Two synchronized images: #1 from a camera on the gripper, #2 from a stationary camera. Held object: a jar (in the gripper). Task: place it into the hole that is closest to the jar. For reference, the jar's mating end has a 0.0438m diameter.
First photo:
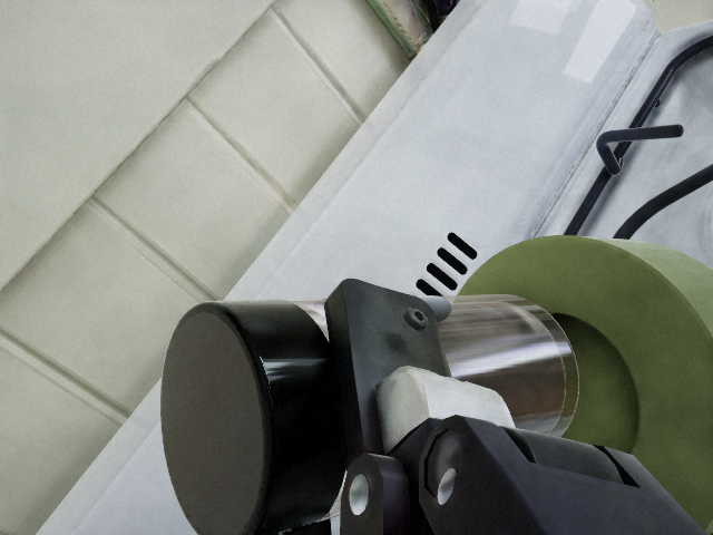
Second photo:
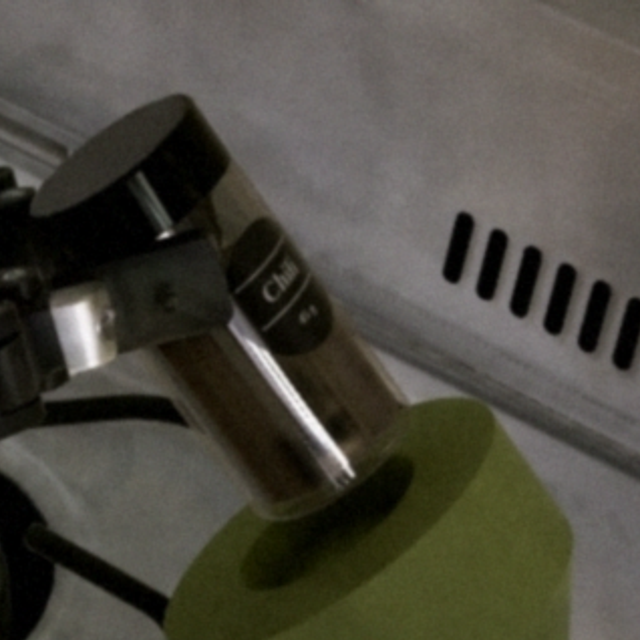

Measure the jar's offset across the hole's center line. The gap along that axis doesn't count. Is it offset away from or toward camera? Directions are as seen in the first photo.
Away
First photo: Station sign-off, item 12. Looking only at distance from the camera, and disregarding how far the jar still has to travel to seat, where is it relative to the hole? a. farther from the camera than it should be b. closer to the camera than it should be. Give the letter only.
a
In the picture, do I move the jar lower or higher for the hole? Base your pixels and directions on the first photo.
Move it lower in the picture.
